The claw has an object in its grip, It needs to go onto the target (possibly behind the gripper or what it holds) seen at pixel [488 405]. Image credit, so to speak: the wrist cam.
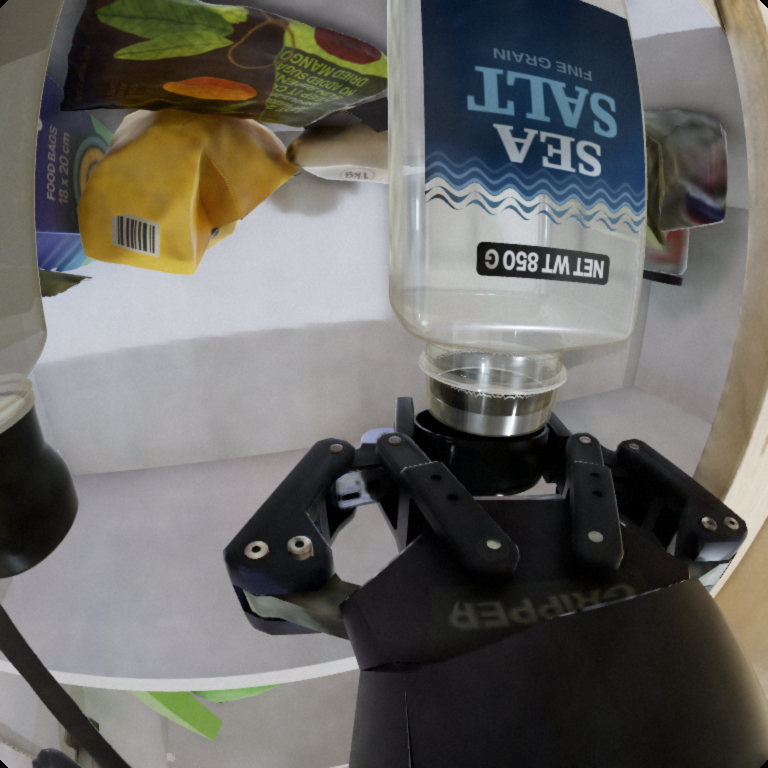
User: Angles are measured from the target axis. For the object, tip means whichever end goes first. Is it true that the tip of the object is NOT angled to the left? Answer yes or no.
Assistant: no
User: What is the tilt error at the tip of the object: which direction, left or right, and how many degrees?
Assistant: Left, 2°
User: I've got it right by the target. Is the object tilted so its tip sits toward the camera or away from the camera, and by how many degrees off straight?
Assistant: Tip away from the camera, 11°
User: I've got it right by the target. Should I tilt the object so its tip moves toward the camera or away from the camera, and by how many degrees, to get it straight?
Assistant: Tip toward the camera, 11°
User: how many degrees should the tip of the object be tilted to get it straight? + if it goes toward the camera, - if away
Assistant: +11°
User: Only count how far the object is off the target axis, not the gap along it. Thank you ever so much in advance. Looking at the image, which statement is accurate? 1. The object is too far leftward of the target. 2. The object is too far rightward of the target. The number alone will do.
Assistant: 1
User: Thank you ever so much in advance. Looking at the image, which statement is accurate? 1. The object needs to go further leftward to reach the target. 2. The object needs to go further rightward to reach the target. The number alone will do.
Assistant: 2
